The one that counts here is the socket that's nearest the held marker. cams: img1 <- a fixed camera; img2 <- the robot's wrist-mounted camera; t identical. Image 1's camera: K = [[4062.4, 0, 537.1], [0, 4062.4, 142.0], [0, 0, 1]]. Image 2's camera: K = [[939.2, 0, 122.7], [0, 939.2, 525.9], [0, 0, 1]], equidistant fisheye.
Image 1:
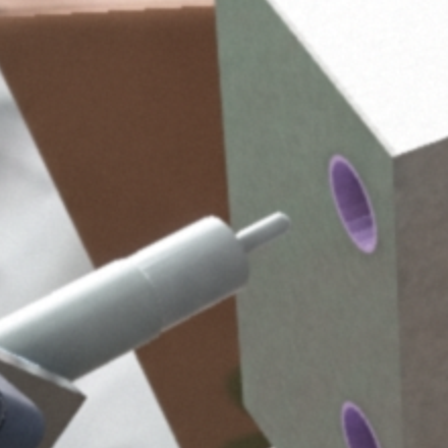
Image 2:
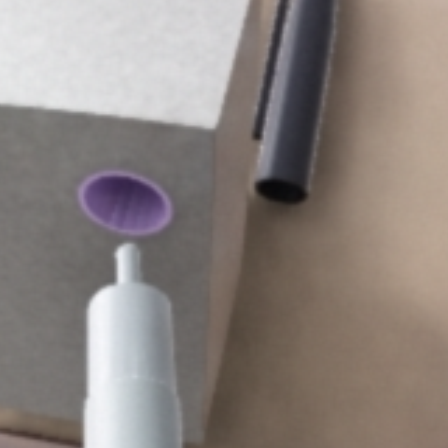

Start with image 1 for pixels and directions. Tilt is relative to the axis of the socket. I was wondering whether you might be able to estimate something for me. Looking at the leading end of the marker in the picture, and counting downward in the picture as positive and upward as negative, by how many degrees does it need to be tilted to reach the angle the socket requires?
+7°

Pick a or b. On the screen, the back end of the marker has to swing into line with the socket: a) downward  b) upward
b

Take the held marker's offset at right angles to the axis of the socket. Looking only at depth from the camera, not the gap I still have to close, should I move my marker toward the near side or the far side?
Toward the far side.

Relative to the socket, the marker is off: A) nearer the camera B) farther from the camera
A

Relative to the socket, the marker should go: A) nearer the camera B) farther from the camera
B

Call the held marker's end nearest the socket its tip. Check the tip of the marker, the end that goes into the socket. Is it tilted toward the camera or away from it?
Away from it

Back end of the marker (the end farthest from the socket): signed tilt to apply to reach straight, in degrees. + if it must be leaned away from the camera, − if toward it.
14°

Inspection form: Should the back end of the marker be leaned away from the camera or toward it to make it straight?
The back end should be leaned 14° away from the camera.

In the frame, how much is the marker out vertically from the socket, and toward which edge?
0.8 mm, toward the top edge
